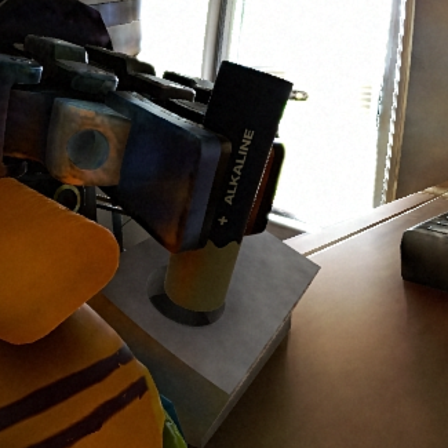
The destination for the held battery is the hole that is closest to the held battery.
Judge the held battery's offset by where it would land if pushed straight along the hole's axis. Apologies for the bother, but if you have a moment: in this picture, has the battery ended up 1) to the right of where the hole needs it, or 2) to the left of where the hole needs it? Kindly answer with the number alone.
1
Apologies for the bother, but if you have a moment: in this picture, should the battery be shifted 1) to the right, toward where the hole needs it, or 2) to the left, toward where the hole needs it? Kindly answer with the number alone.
2
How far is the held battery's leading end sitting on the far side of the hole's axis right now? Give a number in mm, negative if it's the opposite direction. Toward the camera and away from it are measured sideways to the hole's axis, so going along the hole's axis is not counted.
-2.9
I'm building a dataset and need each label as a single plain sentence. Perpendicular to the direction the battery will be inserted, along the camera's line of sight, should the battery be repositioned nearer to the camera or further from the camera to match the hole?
It should be repositioned further from the camera.
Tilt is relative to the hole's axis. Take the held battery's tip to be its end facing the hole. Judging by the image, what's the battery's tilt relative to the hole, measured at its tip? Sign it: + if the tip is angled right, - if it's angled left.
8°
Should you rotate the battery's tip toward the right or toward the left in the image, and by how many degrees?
Toward the left, 8°
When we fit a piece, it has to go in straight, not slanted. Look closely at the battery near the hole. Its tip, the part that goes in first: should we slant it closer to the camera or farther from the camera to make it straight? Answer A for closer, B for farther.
B
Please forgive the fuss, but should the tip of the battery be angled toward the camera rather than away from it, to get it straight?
No
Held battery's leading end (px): (193, 296)
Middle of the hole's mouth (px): (186, 293)
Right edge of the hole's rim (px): (224, 310)
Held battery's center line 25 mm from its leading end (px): (219, 195)
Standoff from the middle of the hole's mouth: 2.8 mm
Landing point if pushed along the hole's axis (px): (190, 304)
